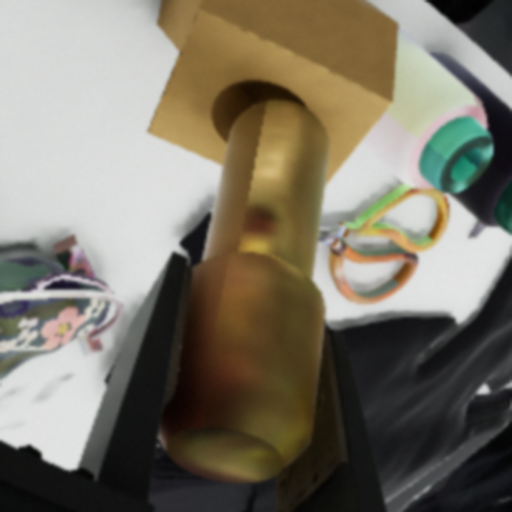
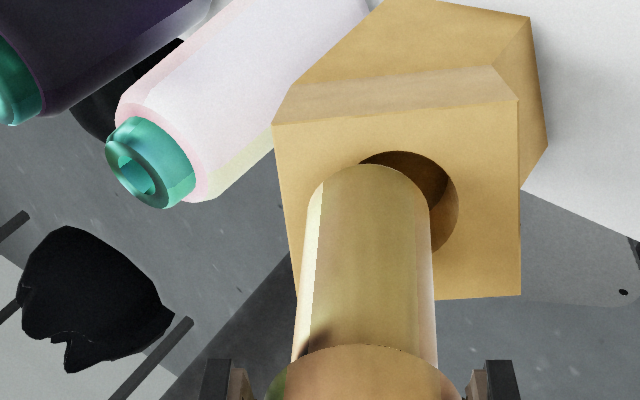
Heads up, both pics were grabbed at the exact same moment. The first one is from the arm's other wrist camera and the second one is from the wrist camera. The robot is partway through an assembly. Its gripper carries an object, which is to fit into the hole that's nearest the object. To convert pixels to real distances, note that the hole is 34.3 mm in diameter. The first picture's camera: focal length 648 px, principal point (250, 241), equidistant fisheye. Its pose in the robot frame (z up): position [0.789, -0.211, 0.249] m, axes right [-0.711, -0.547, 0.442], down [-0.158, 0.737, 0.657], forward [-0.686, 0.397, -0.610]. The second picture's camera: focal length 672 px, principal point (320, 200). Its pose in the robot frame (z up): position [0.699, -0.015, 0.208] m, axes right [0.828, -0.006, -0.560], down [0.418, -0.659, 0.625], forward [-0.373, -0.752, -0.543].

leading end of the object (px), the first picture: (280, 140)
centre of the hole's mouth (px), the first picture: (261, 121)
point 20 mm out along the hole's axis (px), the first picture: (249, 164)
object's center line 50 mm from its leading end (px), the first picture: (262, 245)
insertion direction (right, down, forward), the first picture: [0.21, -0.77, 0.60]
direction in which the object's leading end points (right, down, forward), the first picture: [0.13, -0.68, 0.72]
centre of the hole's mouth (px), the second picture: (396, 209)
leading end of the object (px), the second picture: (368, 213)
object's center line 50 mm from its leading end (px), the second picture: (364, 341)
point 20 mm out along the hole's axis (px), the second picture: (398, 240)
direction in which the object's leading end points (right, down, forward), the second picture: [0.07, -0.53, 0.85]
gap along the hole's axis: 3.3 mm
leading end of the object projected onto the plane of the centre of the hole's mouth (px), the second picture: (368, 208)
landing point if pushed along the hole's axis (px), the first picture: (281, 133)
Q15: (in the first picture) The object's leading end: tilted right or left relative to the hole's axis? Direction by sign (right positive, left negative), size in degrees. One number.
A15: -3
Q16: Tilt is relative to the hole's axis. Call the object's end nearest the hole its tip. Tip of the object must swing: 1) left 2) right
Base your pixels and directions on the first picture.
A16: 2
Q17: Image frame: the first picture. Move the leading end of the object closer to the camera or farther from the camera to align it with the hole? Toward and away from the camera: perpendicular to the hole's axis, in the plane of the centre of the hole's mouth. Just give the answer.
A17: closer
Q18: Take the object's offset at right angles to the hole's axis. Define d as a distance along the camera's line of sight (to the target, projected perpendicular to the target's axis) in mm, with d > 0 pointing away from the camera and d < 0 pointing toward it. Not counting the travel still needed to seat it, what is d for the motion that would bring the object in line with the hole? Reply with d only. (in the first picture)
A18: -2.6
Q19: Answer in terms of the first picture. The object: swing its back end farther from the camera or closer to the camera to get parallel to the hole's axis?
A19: farther
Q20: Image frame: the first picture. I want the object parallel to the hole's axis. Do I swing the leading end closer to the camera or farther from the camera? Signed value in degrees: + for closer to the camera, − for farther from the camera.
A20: 9
